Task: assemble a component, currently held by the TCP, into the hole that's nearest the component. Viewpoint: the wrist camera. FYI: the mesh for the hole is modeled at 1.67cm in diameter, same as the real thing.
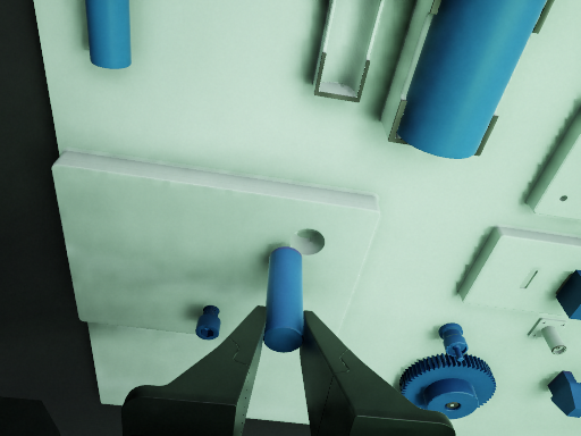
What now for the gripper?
Shift the component 1.06 cm right and 0.41 cm closer to the camera. Then push it straight in.

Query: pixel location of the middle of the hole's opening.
(307, 242)

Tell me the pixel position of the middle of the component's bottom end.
(285, 258)

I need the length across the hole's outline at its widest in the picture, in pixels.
34 px

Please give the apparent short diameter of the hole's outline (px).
26 px

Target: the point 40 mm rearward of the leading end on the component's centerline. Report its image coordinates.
(284, 322)

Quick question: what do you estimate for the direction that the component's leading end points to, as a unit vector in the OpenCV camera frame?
[0.01, -0.58, 0.82]

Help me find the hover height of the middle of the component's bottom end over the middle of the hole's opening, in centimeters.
0.74 cm

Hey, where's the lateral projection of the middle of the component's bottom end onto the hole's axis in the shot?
(307, 252)

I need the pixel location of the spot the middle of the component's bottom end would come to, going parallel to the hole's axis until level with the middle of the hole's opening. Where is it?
(286, 248)
